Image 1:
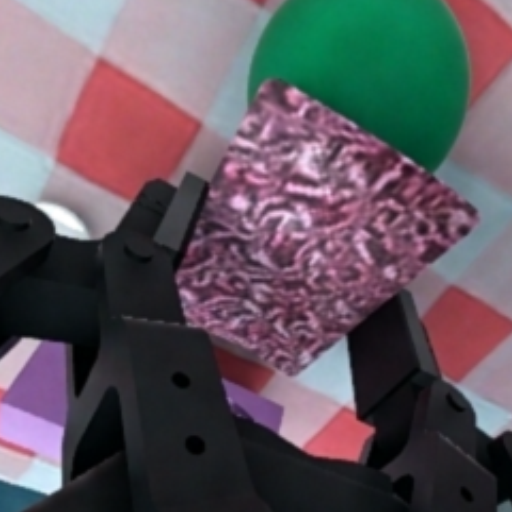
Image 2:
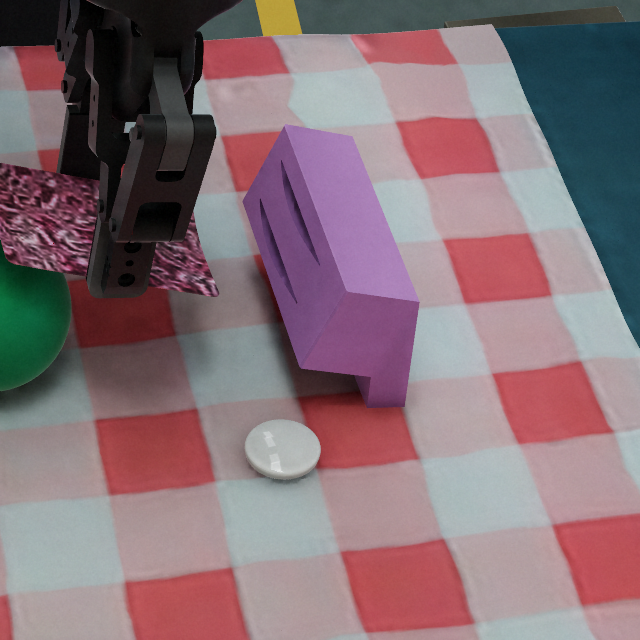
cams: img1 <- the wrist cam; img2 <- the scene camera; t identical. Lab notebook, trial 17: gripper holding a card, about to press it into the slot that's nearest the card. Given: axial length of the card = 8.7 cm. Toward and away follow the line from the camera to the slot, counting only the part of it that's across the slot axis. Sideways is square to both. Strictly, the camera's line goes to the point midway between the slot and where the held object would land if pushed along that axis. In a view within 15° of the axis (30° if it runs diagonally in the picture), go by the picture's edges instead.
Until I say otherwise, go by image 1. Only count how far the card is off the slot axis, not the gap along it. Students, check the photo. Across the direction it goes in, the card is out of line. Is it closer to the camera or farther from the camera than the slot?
Farther
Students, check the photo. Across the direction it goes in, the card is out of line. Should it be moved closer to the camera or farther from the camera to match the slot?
Closer
